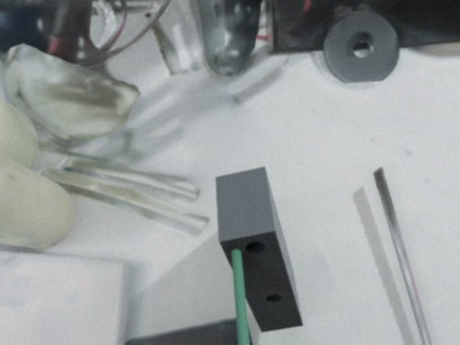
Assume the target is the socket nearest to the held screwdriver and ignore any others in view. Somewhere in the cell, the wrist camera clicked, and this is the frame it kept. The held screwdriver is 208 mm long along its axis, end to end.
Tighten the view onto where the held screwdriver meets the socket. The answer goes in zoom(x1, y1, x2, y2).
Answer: zoom(180, 210, 280, 310)
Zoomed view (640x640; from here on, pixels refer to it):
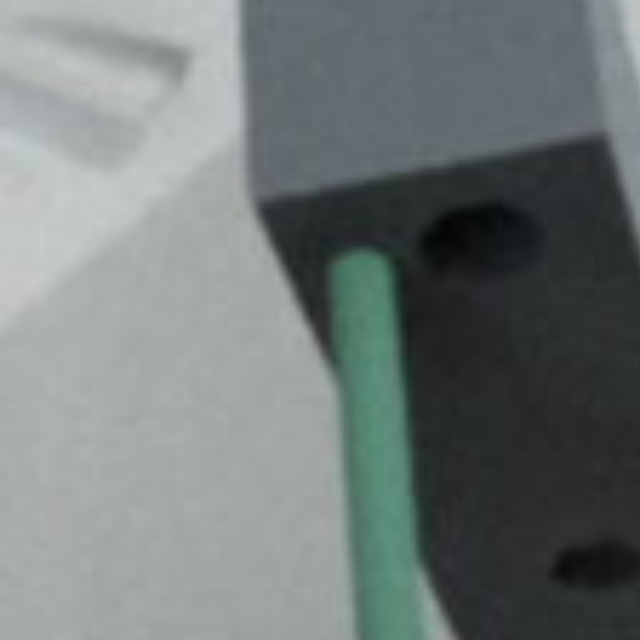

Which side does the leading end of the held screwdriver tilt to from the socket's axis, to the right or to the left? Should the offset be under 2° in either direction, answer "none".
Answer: none
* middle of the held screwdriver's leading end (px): (361,269)
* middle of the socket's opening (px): (482,245)
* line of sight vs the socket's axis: 56°
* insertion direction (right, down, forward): [-0.06, -0.72, 0.69]
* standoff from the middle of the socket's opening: 0.6 mm
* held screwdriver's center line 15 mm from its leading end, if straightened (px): (376,455)
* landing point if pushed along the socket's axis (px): (360,262)
